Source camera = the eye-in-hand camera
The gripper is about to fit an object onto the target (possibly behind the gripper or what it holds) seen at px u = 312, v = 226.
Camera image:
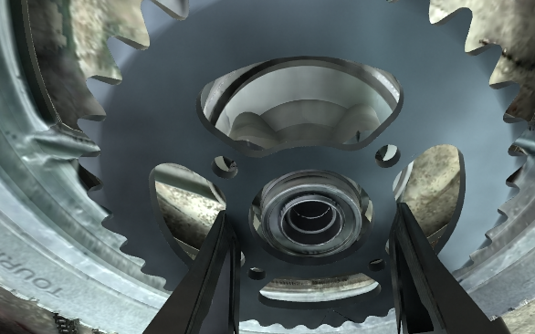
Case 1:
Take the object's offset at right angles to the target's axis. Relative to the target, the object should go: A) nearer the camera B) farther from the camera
B
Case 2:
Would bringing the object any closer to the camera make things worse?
Yes
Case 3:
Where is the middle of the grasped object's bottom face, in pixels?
(312, 216)
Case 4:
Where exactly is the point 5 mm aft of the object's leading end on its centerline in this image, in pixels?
(312, 222)
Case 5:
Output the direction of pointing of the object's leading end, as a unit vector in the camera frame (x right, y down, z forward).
[-0.05, -0.64, 0.77]
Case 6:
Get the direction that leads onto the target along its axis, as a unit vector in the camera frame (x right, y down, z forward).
[-0.06, -0.64, 0.76]
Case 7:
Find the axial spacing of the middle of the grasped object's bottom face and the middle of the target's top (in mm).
9 mm
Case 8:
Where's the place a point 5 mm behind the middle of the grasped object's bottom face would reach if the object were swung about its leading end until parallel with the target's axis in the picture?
(312, 222)
